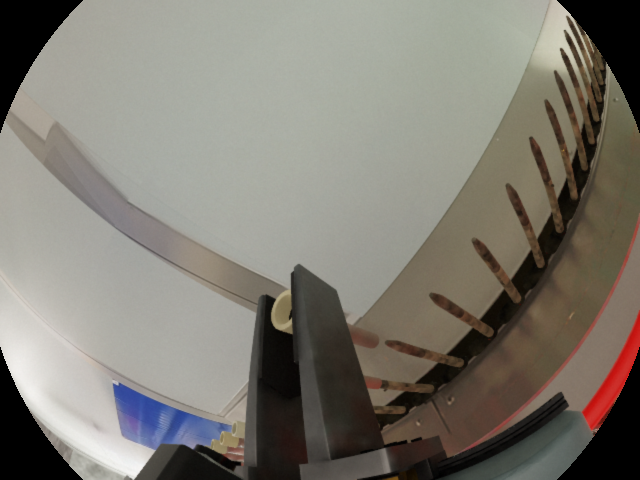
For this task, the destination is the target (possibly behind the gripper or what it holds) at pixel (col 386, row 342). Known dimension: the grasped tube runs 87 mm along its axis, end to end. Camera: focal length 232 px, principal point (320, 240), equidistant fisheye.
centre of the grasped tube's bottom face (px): (372, 340)
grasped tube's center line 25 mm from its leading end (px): (354, 334)
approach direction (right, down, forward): [0.81, 0.47, 0.36]
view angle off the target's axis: 43°
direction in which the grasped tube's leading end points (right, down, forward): [0.66, 0.48, 0.58]
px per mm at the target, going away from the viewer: 0.9
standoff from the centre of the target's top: 15.0 mm
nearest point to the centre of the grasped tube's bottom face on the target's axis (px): (373, 338)
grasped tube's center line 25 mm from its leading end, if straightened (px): (347, 332)
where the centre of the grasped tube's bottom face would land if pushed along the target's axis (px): (385, 344)
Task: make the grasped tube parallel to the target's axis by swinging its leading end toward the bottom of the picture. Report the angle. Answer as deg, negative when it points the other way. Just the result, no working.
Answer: 0
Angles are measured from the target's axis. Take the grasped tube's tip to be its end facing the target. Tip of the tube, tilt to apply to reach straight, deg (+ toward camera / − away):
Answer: 15°
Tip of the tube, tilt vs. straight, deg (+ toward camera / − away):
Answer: -15°
